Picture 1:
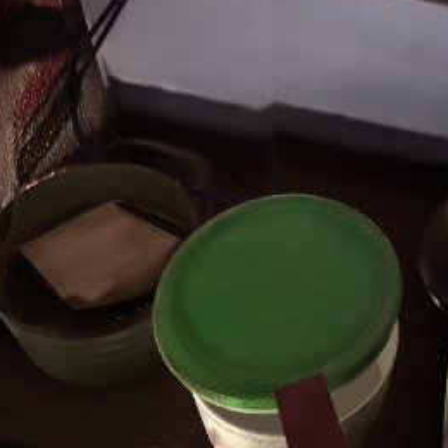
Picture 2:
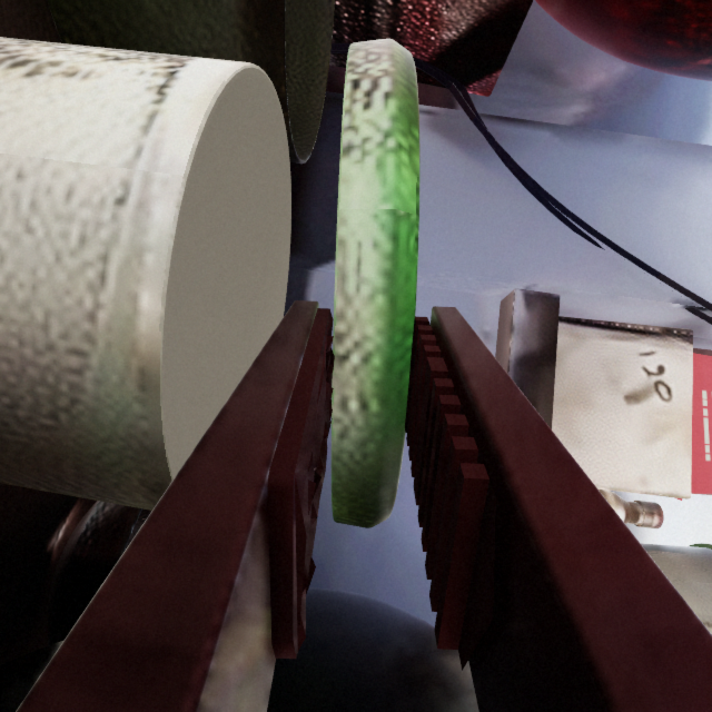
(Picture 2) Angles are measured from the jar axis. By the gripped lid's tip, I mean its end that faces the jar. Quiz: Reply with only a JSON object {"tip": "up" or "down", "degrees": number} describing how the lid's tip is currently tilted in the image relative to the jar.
{"tip": "down", "degrees": 5.9}
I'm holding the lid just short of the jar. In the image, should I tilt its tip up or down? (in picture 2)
Up
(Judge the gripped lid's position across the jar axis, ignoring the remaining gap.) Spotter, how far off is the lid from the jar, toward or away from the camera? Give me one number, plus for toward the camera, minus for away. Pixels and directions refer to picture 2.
-5 mm
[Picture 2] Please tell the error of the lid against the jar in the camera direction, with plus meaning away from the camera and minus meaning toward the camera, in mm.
+5 mm
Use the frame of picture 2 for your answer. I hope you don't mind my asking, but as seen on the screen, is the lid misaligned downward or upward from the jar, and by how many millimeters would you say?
Upward, 5 mm
